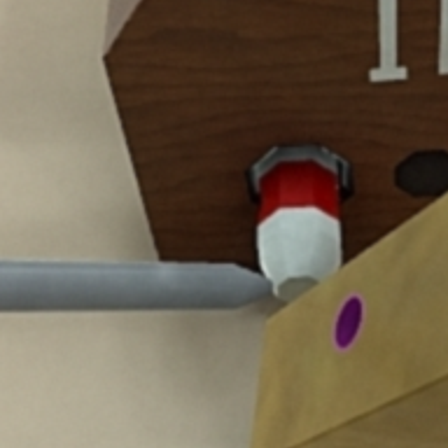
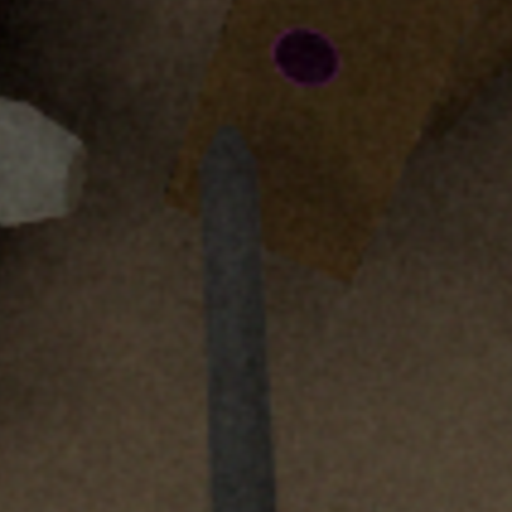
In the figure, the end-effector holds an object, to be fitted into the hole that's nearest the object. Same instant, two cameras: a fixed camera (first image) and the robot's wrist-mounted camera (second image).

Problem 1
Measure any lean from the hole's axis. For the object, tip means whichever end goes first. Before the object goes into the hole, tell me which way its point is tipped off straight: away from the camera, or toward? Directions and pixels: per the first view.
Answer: Away
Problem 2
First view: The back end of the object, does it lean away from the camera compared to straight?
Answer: No
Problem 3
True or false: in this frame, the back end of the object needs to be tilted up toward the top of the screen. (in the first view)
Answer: True
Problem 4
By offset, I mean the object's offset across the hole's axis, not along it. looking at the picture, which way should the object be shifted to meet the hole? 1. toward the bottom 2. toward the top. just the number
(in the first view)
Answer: 1
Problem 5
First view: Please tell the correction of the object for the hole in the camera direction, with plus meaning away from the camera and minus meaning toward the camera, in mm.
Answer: -7.2 mm
